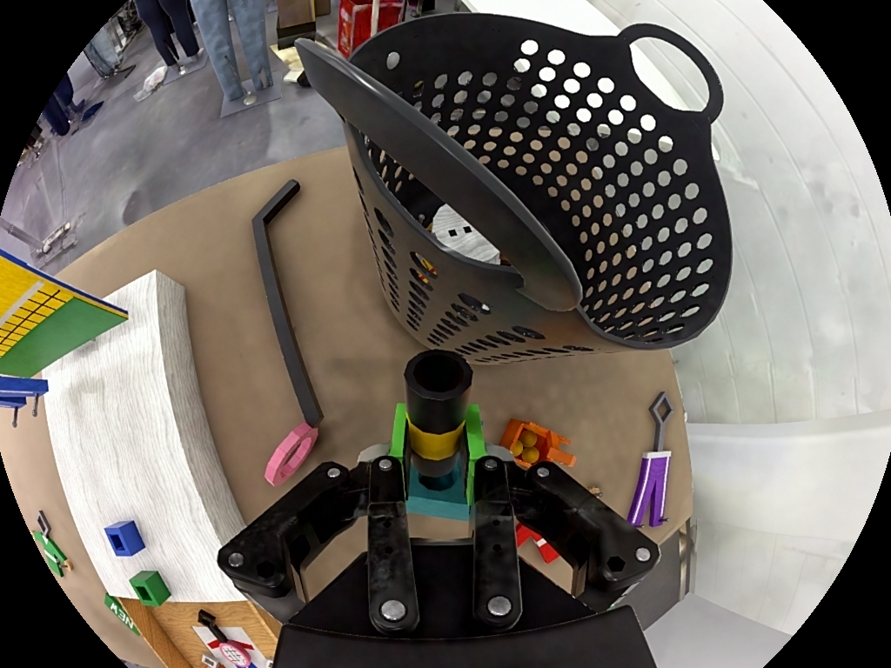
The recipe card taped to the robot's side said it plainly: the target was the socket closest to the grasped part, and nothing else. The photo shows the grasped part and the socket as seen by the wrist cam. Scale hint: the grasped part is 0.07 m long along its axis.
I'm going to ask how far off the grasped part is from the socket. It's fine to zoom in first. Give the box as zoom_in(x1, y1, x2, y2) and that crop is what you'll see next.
zoom_in(290, 360, 490, 560)
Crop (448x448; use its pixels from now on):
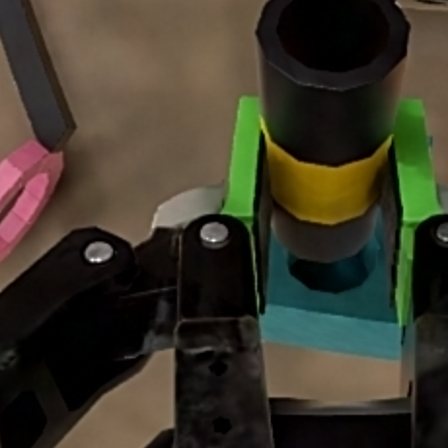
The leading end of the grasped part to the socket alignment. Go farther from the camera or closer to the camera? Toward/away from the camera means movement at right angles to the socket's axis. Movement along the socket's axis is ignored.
farther
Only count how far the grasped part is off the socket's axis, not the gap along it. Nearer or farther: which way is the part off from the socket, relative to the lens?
Nearer
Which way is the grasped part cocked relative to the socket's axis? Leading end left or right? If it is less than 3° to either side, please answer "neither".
neither
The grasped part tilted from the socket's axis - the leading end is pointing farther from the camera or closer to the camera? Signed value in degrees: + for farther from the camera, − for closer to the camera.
1
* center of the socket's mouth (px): (331, 249)
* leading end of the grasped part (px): (322, 215)
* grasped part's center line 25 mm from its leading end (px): (325, 164)
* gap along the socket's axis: 29 mm
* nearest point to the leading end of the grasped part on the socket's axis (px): (334, 202)
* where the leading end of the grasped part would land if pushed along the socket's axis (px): (321, 261)
